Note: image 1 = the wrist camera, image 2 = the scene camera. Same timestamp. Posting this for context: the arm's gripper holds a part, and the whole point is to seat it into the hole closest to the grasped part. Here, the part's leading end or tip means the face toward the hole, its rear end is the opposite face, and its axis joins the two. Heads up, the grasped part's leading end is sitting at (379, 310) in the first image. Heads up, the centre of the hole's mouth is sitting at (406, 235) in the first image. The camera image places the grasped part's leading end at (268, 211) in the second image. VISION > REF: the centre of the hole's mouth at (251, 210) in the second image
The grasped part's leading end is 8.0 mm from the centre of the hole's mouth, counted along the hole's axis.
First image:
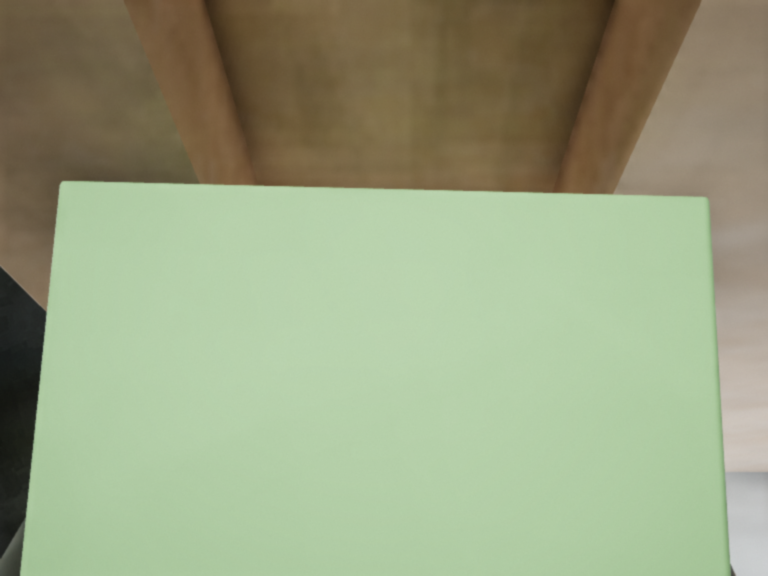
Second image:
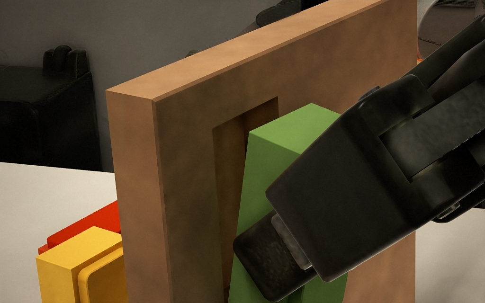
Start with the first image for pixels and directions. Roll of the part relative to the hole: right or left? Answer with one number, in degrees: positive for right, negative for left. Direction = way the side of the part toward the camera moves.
2
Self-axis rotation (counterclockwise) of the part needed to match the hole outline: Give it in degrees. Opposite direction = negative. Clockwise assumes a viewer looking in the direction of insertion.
2
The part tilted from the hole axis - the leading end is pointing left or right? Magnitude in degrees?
1 degree right
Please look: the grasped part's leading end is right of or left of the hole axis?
left
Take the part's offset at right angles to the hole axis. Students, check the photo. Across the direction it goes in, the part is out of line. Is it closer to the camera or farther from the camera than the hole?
Closer
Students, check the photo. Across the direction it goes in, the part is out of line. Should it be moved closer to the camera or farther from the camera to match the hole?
Farther
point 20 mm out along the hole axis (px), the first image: (405, 460)
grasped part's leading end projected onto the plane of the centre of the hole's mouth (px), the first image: (380, 223)
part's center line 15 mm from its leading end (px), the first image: (375, 495)
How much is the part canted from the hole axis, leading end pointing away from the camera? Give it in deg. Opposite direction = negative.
-10
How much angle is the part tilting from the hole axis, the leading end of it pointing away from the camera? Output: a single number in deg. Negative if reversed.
-10
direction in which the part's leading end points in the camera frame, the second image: [-0.79, -0.35, 0.51]
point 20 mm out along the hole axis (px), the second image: (305, 224)
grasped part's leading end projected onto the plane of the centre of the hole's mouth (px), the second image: (247, 205)
